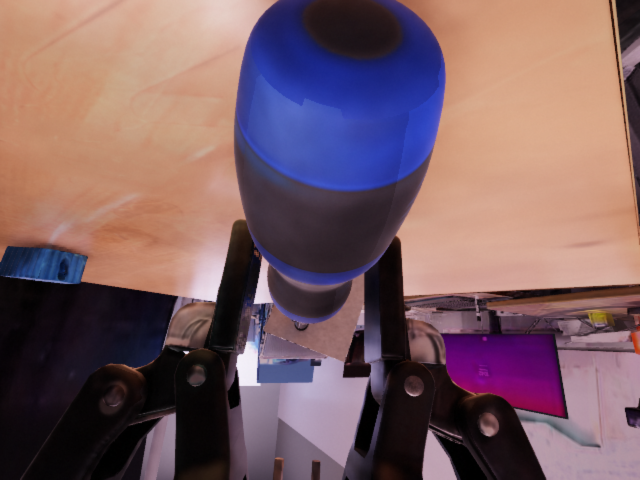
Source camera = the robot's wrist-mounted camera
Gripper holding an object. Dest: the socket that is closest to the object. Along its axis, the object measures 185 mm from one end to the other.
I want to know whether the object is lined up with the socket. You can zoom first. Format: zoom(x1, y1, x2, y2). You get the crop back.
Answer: zoom(260, 270, 360, 370)
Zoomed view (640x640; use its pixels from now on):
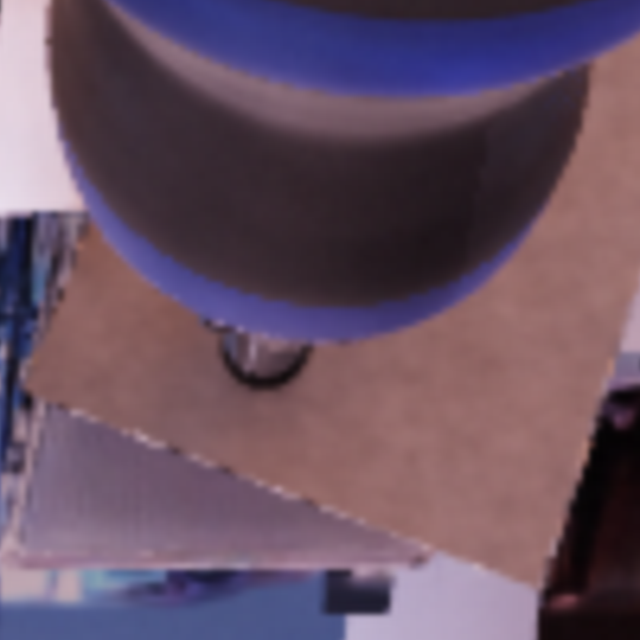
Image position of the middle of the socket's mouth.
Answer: (266, 342)
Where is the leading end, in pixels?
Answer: (265, 337)
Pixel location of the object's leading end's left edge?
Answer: (225, 336)
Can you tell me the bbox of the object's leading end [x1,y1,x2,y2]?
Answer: [225, 298, 304, 376]
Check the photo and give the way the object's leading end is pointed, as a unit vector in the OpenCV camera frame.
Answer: [-0.09, 0.44, 0.89]
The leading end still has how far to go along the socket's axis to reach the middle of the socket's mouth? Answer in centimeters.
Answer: Hard to tell when looking along the axis: about 0 to 1.2 cm. A look from the side would help.
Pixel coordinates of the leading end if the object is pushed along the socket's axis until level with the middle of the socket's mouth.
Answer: (264, 337)
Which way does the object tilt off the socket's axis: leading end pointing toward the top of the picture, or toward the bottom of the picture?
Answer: down
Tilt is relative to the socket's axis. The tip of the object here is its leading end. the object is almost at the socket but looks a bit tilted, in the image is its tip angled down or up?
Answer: its tip is angled down.
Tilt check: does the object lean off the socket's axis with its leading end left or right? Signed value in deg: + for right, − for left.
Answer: -1.1
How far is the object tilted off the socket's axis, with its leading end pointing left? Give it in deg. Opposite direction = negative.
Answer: 1.1
